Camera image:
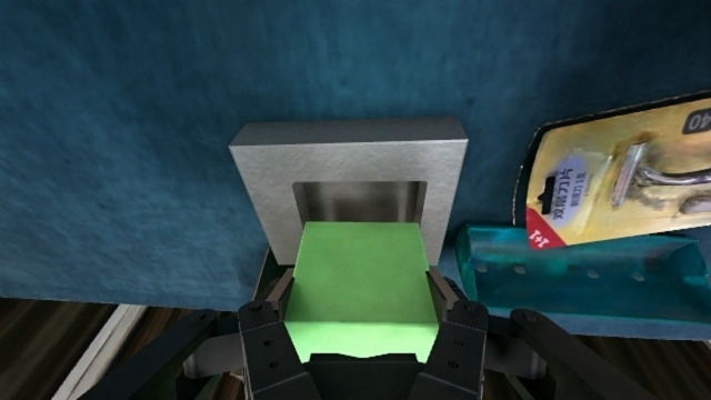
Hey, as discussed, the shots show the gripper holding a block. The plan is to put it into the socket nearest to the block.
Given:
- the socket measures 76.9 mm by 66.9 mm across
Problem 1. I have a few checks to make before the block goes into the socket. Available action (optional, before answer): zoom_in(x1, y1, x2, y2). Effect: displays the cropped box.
zoom_in(230, 90, 520, 380)
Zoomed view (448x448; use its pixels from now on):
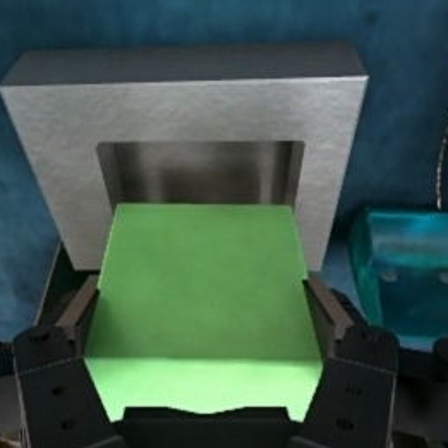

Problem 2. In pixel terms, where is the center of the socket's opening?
(201, 205)

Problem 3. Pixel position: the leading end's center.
(202, 253)

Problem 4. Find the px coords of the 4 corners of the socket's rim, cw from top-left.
(92, 142), (305, 138), (288, 254), (123, 254)

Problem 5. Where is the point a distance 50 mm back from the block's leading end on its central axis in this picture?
(198, 361)

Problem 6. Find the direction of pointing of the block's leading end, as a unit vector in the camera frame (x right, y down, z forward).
[0.05, -0.60, 0.80]

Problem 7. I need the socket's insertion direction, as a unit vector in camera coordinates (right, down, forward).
[0.05, -0.66, 0.75]

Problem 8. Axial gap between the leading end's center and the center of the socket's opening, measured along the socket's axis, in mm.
3.8 mm

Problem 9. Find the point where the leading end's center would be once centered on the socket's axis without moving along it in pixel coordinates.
(201, 212)

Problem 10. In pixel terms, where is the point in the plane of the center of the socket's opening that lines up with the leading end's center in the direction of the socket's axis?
(203, 246)

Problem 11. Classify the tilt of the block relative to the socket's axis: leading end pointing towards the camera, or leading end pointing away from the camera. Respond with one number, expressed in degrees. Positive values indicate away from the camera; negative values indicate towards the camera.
5

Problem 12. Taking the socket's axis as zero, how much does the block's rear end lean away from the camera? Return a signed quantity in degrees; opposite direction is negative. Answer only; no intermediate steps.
-5

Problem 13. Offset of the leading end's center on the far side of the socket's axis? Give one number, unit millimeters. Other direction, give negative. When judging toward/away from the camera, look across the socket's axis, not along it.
26.7

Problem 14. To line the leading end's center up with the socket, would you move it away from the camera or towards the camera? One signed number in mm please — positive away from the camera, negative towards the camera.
-26.7

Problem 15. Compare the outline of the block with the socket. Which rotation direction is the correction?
Counterclockwise

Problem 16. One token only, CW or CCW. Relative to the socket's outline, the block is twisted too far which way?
CW

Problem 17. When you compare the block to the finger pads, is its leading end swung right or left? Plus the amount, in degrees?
right, 2°
